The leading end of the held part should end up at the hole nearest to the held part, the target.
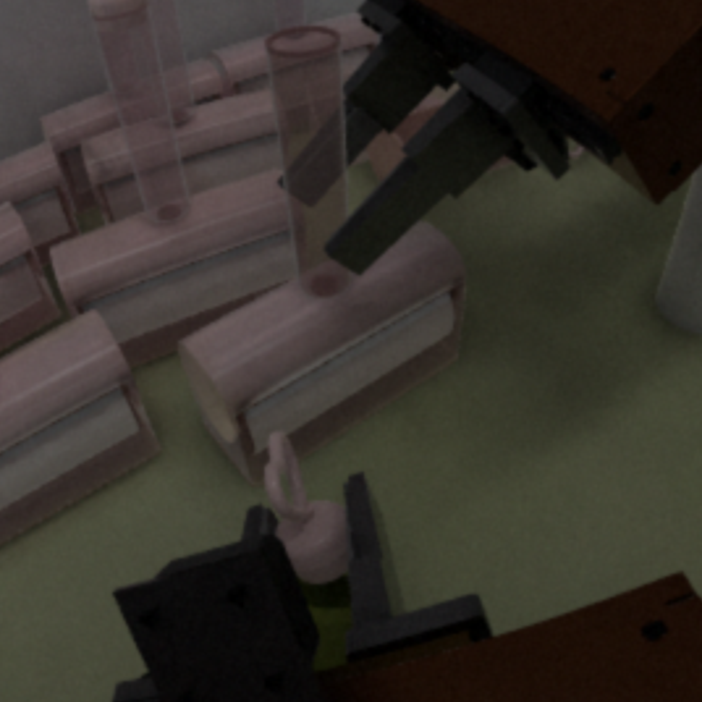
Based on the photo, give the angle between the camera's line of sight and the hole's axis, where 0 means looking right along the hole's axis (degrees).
63.0

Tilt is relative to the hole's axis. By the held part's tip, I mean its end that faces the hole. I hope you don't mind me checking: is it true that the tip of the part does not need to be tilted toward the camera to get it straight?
No

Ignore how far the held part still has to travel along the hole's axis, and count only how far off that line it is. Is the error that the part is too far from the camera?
No

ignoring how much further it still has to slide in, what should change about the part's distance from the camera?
make it farther

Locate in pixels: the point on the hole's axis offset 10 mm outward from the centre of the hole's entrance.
(330, 559)

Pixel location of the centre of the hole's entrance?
(330, 590)

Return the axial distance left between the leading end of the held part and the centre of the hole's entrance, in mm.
11

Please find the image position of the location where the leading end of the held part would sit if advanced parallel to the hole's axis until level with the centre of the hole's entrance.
(326, 595)

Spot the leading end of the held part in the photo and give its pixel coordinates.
(327, 560)

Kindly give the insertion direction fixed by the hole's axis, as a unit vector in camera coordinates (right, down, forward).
[-0.02, 0.98, 0.17]

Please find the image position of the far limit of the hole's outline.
(330, 573)

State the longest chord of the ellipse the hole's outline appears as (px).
79

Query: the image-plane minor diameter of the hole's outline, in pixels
35
